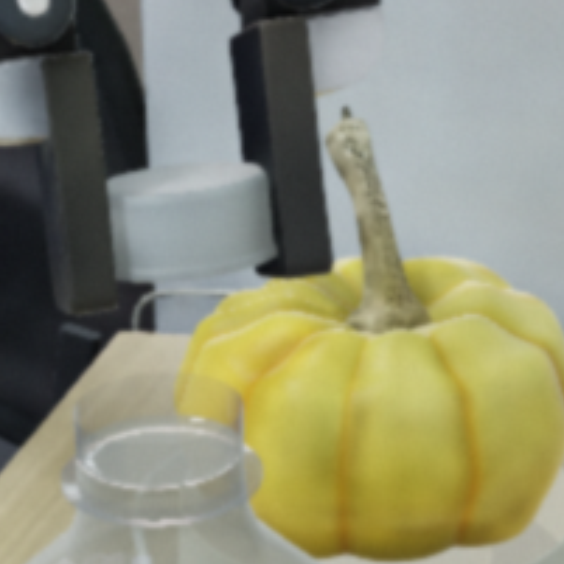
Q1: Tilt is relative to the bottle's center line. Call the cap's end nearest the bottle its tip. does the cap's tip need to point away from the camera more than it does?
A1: yes
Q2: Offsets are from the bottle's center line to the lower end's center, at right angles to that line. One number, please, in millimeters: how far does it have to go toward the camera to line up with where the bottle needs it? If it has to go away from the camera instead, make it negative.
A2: +19.5 mm
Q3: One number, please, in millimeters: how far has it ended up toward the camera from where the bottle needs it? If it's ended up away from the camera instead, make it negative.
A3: -19.5 mm
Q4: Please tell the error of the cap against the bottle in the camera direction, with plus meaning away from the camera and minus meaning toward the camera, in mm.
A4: +19.5 mm
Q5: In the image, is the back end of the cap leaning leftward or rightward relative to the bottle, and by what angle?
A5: Leftward, 2°
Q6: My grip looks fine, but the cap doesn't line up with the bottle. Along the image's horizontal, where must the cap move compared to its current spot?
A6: To the left of it.
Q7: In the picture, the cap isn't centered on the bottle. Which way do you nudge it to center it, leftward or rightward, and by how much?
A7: Leftward, 5.2 mm
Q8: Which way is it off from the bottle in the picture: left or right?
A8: Right
